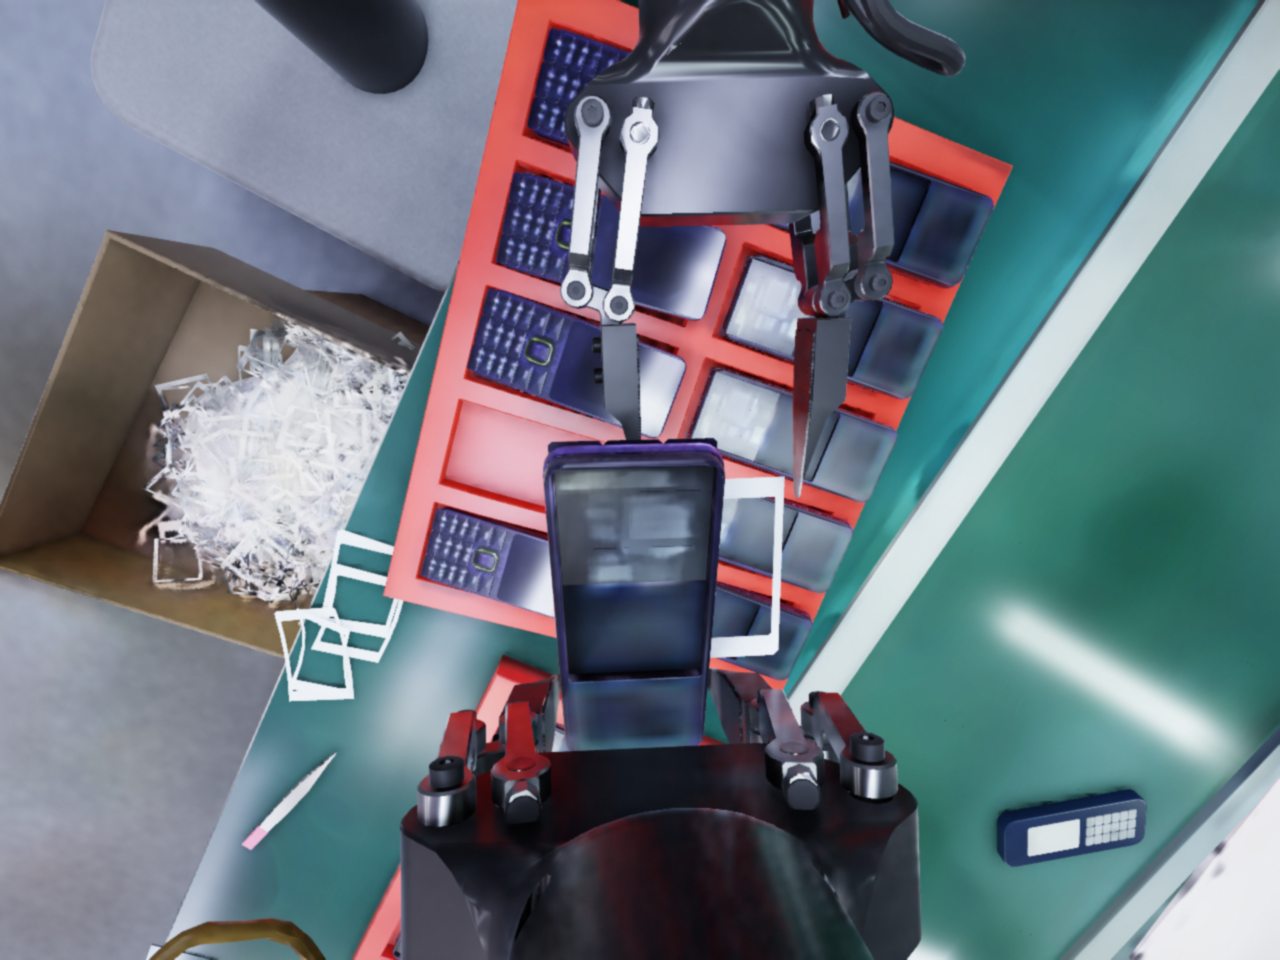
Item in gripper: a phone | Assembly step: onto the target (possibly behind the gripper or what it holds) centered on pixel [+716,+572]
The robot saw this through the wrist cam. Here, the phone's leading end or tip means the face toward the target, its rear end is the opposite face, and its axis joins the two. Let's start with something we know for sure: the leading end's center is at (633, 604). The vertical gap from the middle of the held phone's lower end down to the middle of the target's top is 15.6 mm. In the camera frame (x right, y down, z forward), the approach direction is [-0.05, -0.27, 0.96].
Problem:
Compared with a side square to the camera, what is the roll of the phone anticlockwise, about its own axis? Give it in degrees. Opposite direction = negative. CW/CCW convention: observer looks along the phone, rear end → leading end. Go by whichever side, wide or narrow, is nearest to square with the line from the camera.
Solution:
-4
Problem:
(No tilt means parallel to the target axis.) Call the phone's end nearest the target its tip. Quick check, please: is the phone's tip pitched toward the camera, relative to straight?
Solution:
Yes
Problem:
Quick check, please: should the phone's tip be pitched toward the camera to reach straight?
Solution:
No
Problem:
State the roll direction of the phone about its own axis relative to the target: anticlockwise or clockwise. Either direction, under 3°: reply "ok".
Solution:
ok
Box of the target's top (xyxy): [648, 475, 785, 661]
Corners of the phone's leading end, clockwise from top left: (543, 440), (721, 436), (699, 724), (567, 730)
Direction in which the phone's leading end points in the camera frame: [-0.06, -0.48, 0.87]
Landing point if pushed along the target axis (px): (631, 584)
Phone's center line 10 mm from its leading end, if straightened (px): (634, 618)
